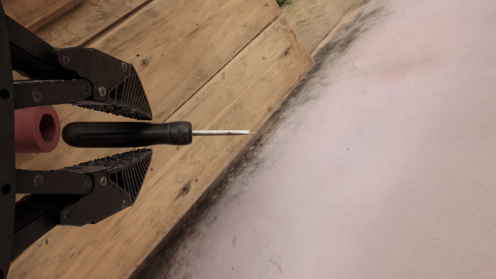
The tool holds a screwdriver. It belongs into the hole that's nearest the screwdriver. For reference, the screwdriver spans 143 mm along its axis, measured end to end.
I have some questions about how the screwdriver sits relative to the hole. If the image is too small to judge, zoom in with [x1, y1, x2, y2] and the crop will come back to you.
[0, 0, 230, 230]
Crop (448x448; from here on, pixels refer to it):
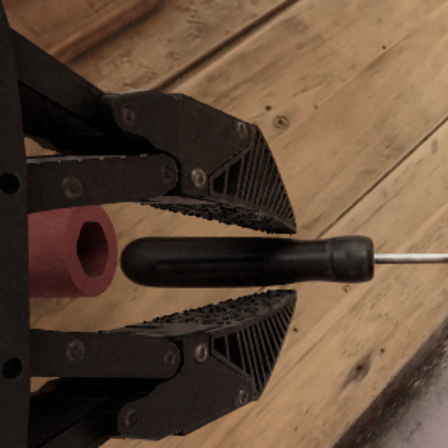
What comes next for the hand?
Shift the screwdriver 4.7 mm up in the image and 8.4 mm away from the camera. Then slide it straight in.
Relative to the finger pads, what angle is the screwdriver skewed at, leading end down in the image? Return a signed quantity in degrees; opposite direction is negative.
1
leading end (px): (122, 261)
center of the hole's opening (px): (93, 249)
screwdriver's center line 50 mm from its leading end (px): (267, 260)
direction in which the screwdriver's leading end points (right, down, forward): [-0.98, 0.01, -0.20]
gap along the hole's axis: 13.5 mm
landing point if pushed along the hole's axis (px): (81, 262)
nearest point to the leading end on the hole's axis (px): (133, 248)
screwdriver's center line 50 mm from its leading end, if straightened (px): (267, 259)
